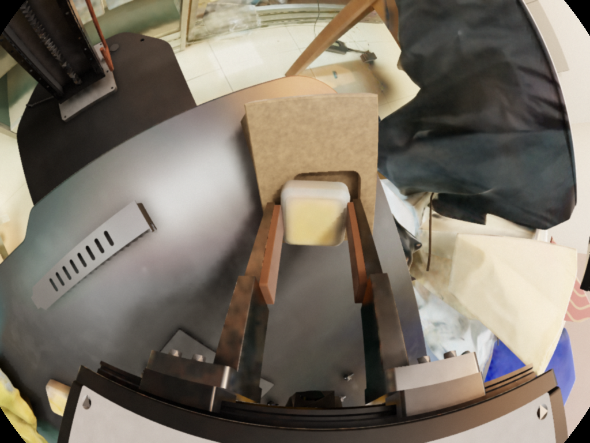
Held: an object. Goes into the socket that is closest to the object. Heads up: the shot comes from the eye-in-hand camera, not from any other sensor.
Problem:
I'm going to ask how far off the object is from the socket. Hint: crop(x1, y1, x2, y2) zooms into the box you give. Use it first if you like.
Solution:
crop(250, 140, 420, 310)
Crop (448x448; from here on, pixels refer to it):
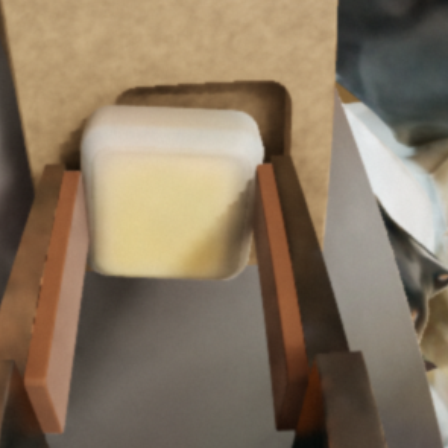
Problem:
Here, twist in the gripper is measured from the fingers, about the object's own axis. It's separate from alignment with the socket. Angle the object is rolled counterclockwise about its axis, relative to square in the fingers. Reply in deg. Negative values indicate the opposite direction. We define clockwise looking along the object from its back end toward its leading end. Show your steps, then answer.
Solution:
Across its leading end, its midline runs from (86, 178) to (251, 186)
Square in the fingers, that would run from (87, 185) to (251, 179)
So it's rolled about 6° clockwise
Answer: -6
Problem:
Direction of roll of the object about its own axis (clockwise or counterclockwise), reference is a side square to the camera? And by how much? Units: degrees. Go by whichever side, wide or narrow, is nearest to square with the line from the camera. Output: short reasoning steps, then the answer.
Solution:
Across its leading end, its midline runs from (86, 178) to (251, 186)
Square to the camera, that would run from (87, 181) to (251, 183)
So it's rolled about 2° clockwise
Answer: clockwise, 2 degrees
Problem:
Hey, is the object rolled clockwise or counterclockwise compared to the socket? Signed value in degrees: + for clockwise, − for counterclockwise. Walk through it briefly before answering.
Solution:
Across its leading end, its midline runs from (86, 178) to (251, 186)
Matched to the socket, that would run from (87, 186) to (251, 178)
So it's rolled about 6° clockwise
Answer: 6
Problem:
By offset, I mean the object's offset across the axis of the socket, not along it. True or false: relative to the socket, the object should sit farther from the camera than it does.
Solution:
False
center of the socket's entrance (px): (204, 165)
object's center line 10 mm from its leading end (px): (168, 208)
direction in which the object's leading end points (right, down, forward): [0.08, -0.54, 0.84]
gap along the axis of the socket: 1.3 mm
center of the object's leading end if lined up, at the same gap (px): (204, 168)
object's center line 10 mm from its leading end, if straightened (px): (168, 208)
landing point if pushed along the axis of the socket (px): (169, 179)
